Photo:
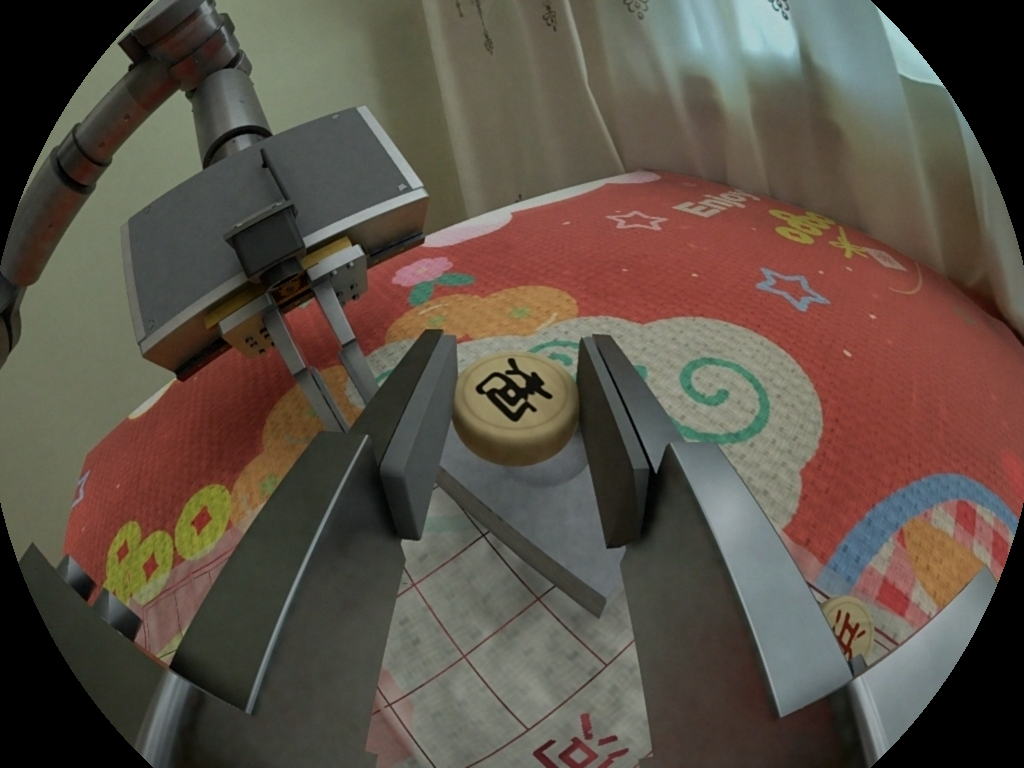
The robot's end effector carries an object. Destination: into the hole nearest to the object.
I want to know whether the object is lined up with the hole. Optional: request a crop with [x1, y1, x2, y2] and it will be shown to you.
[330, 320, 660, 650]
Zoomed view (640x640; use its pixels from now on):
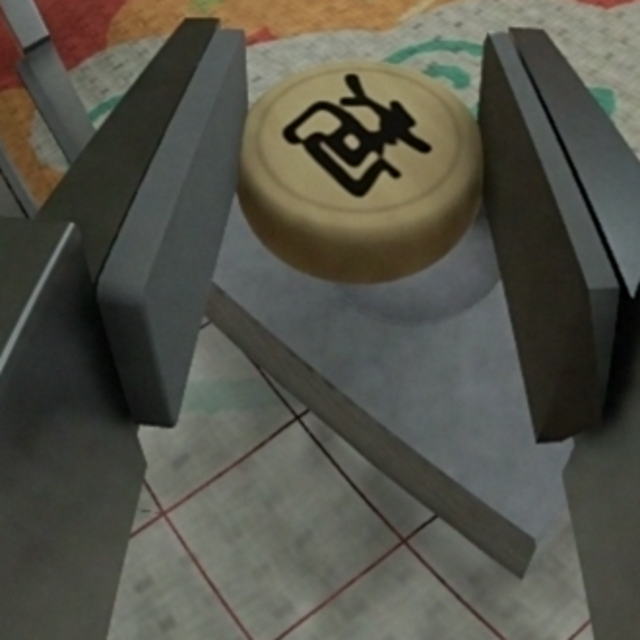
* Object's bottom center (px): [359, 197]
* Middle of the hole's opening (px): [416, 242]
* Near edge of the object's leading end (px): [370, 292]
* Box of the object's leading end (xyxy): [247, 120, 470, 292]
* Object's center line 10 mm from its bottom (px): [360, 138]
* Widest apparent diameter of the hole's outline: 187 px
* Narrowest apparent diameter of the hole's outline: 148 px
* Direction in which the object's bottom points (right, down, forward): [-0.01, 0.72, 0.69]
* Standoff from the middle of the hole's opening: 25.8 mm
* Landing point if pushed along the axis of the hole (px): [382, 310]
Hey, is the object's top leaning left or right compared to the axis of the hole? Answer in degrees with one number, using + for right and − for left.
+8
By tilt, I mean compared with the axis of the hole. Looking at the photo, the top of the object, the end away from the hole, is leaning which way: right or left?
right
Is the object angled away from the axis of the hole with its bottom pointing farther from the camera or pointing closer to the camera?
Farther
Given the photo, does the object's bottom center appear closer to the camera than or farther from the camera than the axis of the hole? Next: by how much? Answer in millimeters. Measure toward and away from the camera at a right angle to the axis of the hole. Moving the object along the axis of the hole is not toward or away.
11.6 mm closer
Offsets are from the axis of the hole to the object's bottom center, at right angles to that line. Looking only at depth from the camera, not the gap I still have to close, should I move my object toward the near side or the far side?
Toward the far side.
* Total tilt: 8°
